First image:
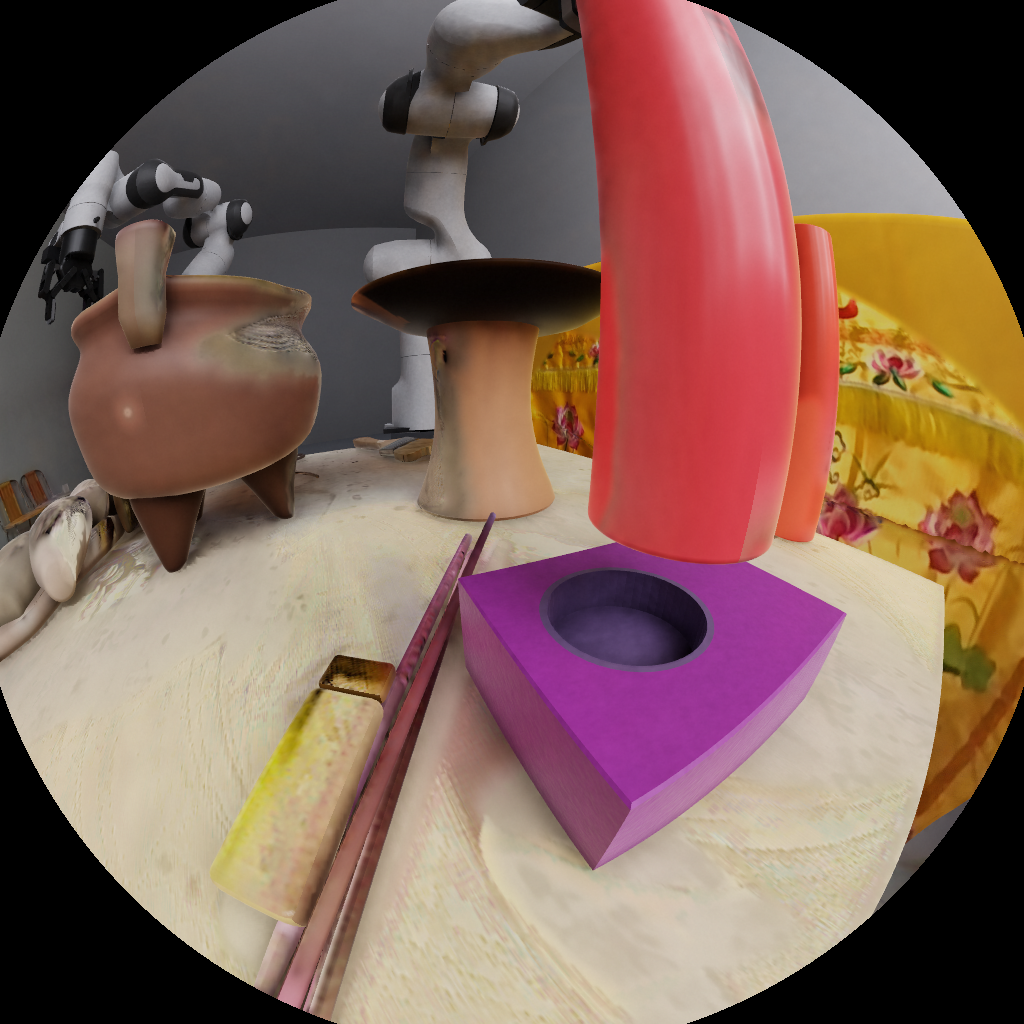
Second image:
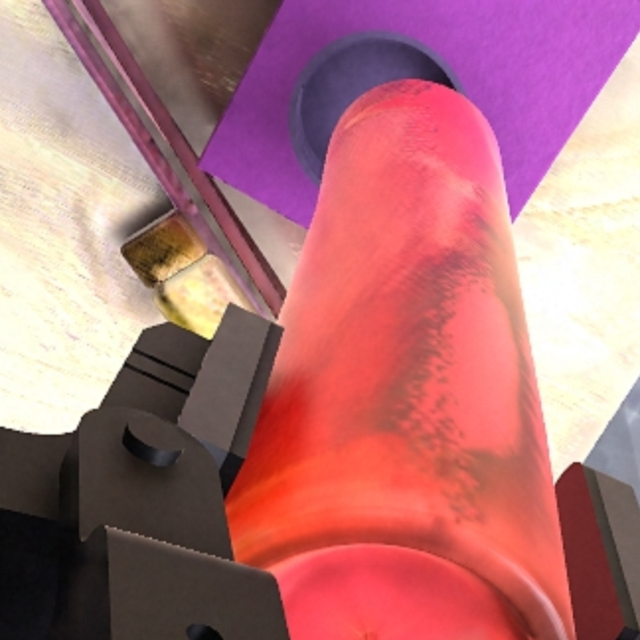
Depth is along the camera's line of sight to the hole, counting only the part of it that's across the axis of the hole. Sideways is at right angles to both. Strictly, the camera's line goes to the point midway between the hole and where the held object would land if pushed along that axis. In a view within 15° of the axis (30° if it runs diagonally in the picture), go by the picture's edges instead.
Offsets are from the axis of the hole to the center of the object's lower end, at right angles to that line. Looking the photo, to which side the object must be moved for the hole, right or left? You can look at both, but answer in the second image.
Left
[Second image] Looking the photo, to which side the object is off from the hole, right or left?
Right
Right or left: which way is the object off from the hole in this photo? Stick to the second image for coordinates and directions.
It's off to the right.
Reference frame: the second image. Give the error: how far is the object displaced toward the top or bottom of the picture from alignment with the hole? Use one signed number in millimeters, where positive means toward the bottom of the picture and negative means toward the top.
+2.7 mm
